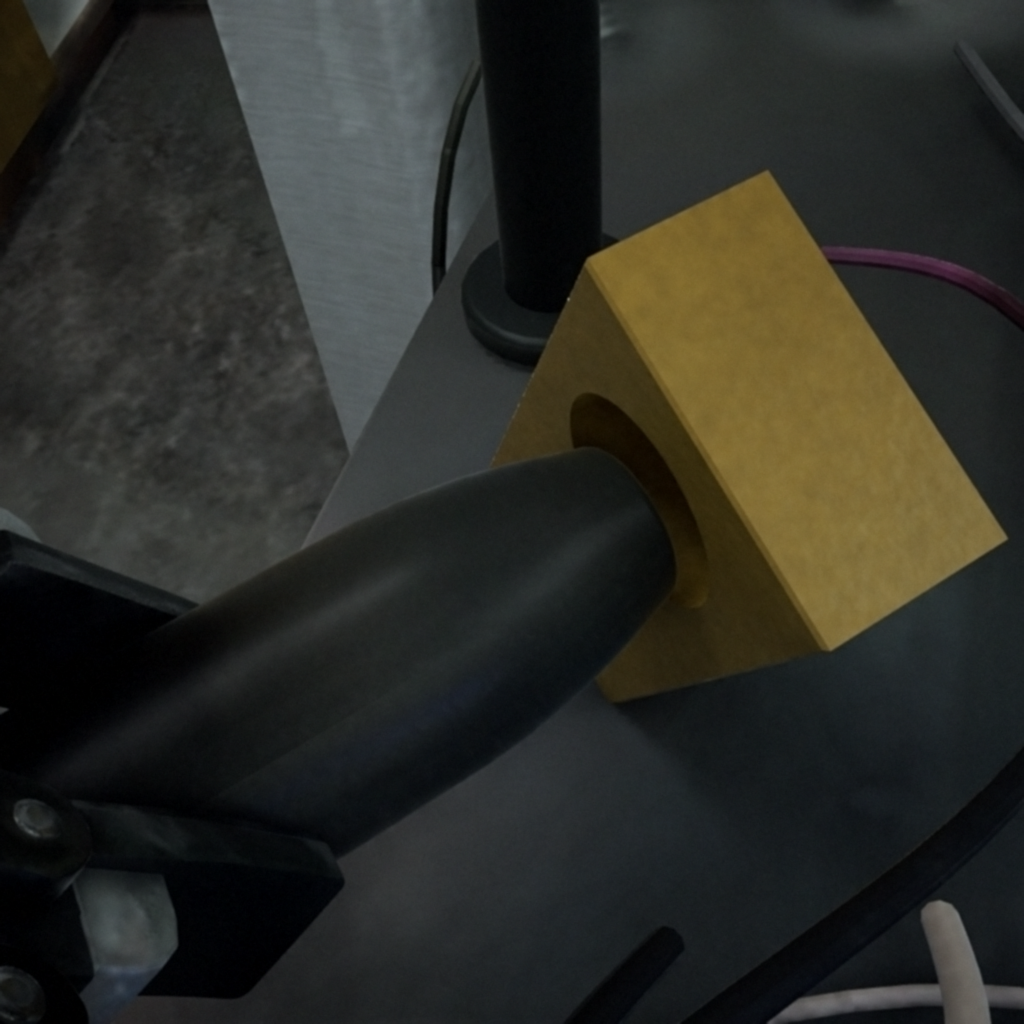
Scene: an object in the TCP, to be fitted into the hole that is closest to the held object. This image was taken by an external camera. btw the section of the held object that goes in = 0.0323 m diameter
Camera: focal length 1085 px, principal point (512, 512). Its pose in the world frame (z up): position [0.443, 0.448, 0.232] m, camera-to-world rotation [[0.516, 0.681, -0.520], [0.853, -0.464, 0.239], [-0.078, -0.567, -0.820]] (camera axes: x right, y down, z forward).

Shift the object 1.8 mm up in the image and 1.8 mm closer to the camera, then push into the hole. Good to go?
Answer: Yes. It's already straight, so go ahead.
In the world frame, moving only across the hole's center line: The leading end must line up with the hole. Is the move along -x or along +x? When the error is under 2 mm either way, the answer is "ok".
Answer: ok
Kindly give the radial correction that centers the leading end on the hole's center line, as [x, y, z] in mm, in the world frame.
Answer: [-0.7, 0.0, 2.4]
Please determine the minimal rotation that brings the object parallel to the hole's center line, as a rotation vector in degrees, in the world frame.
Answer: [-1, 0, -1]
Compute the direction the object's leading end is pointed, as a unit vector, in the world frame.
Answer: [-0.01, 1.00, 0.01]
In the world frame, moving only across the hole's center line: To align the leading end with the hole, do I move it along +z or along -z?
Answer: +z
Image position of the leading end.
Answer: (633, 517)
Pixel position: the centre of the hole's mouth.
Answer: (635, 501)
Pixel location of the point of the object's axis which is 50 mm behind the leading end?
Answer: (335, 692)
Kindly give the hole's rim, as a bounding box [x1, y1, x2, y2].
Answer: [569, 392, 709, 607]
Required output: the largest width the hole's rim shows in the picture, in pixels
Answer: 243 px
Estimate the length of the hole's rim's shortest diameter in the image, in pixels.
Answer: 83 px
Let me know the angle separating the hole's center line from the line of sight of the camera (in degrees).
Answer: 70 deg
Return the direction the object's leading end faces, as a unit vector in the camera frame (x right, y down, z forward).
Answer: [0.84, -0.48, 0.24]
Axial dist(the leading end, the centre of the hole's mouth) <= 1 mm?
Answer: Yes
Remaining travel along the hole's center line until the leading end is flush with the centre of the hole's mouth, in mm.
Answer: 0.9 mm
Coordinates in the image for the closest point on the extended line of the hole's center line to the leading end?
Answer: (630, 504)
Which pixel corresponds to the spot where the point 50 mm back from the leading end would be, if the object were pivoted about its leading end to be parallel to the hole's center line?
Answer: (332, 686)
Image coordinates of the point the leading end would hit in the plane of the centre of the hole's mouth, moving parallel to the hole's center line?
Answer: (637, 514)
